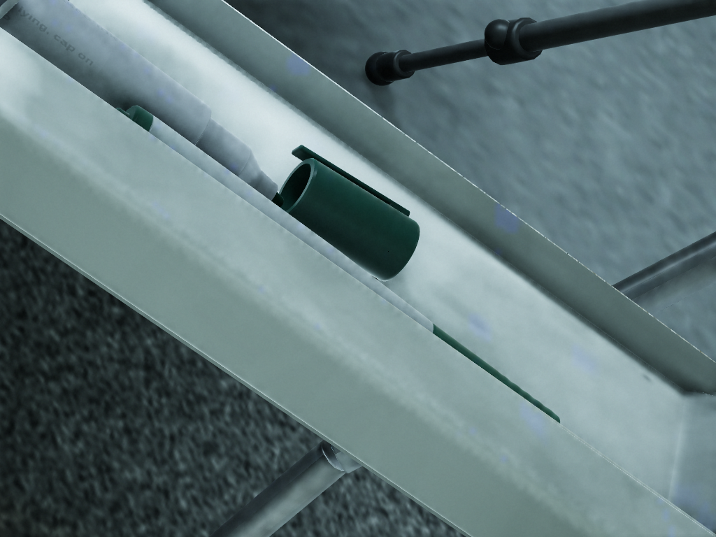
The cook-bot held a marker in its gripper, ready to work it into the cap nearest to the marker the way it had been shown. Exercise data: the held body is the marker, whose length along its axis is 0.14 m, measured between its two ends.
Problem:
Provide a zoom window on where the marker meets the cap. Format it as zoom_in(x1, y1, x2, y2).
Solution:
zoom_in(170, 90, 350, 270)
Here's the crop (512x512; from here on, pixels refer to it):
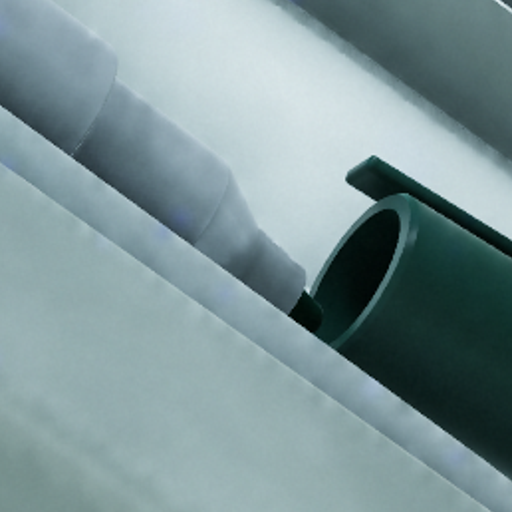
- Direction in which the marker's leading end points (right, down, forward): [0.74, 0.55, 0.38]
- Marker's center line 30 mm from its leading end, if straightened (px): (35, 156)
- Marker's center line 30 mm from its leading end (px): (53, 129)
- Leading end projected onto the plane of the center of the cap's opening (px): (323, 331)
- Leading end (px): (316, 327)
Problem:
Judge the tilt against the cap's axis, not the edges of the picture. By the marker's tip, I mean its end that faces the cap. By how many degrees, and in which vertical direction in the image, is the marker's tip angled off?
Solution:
5° down
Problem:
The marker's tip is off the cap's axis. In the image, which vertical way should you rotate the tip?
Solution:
Up
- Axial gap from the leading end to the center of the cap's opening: 0.8 mm
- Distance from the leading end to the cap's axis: 5.3 mm
